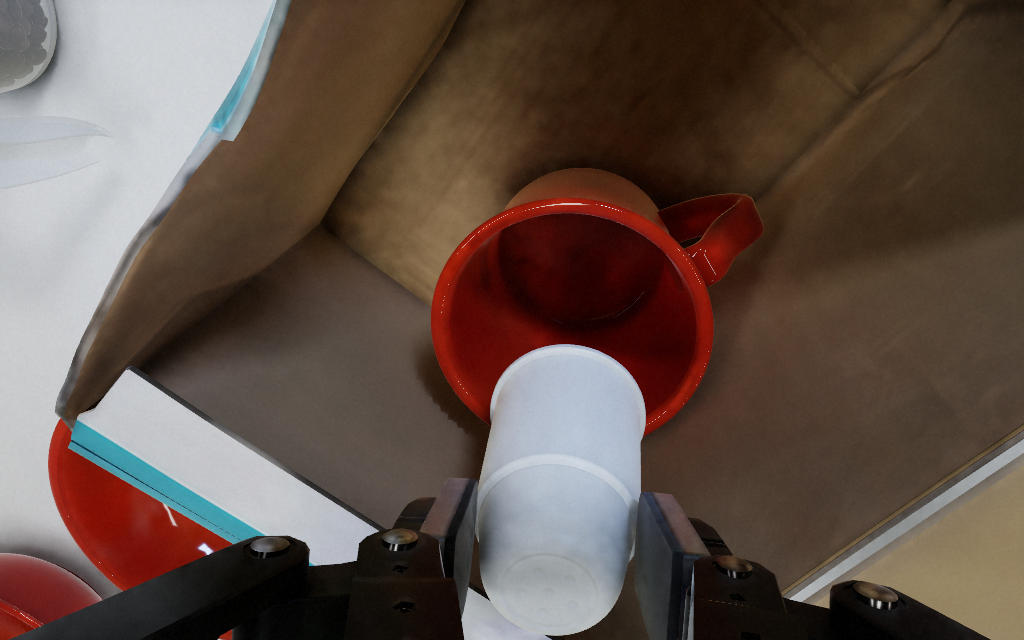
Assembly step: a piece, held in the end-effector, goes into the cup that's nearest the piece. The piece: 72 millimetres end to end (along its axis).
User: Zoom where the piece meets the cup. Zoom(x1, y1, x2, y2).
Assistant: zoom(300, 0, 910, 610)
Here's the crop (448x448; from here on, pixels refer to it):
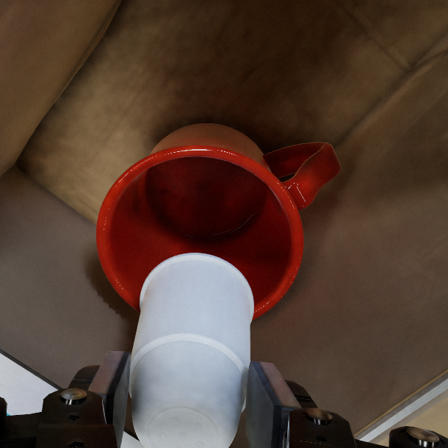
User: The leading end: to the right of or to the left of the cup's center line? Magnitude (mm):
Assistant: right, 3.1 mm
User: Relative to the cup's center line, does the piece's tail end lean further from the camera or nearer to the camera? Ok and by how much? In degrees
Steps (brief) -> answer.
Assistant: Leading end at (196, 302)
50 mm back along its center line: (187, 382)
If it were straight, that would be at (185, 390)
The difference has a component of 7.8 px nearer to the camera
At about 2.44 px/mm, that's 7.8 / 2.44 = 3.2 mm
Its tail end leans asin(3.2 / 50) = 4° that way, so its leading end points further from the camera
=> nearer, 4°
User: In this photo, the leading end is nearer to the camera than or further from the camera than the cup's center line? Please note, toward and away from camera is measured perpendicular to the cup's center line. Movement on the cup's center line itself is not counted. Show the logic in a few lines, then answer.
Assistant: Leading end at (196, 302), cup at (196, 248)
Gap along the axis ≈ 22.6 mm
Pushed straight in, it lands at (200, 274)
Its miss has a component of 25.7 px further from the camera
Scale that way ≈ 1.99 px/mm
Offset = 25.7 / 1.99 = 12.9 mm
=> further
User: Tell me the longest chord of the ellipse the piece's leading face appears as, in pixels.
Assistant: 113 px
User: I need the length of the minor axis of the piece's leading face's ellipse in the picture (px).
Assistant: 97 px
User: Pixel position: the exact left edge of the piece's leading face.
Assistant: (141, 294)
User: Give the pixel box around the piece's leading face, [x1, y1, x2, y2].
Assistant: [140, 251, 253, 349]
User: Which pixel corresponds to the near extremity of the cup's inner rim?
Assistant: (209, 156)
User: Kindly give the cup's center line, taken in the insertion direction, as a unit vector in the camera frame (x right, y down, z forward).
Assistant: [0.14, -0.43, 0.89]
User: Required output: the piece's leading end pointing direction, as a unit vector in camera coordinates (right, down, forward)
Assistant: [0.13, -0.37, 0.92]
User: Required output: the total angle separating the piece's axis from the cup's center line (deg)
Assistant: 4°
